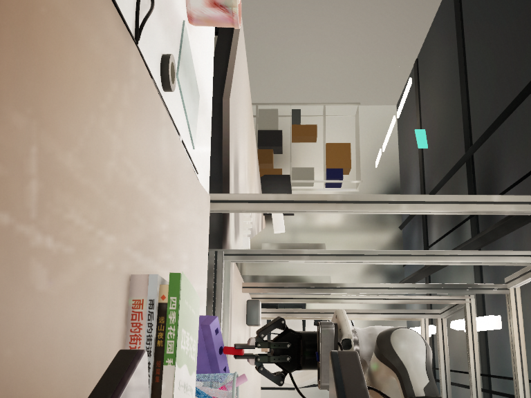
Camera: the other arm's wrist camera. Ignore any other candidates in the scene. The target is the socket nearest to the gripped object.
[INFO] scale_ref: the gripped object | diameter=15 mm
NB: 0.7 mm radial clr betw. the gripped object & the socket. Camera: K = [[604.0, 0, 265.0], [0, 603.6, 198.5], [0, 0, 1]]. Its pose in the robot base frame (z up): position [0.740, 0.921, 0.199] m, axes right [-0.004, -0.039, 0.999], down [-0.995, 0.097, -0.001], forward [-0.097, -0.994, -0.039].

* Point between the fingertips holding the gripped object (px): (234, 351)
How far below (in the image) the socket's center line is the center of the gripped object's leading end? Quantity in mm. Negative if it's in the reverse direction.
-2
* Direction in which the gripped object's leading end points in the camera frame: [-0.95, 0.00, 0.32]
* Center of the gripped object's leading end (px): (224, 350)
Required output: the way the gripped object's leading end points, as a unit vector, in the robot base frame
[-0.02, -0.29, -0.96]
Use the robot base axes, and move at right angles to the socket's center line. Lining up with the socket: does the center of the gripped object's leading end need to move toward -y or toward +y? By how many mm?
Hard to tell from this view: probably between 6 mm -y and 9 mm +y. I'd look again from closer, or from another side.
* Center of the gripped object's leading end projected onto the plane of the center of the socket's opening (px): (221, 349)
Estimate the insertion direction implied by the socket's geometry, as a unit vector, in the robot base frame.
[-0.04, -0.41, -0.91]
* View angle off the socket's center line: 60°
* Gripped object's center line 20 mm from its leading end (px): (233, 351)
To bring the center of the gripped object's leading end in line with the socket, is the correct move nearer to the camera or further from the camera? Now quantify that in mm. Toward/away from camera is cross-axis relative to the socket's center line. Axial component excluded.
Hard to tell from this view: probably between 5 mm nearer and 12 mm further. I'd look again from closer, or from another side.
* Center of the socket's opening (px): (221, 350)
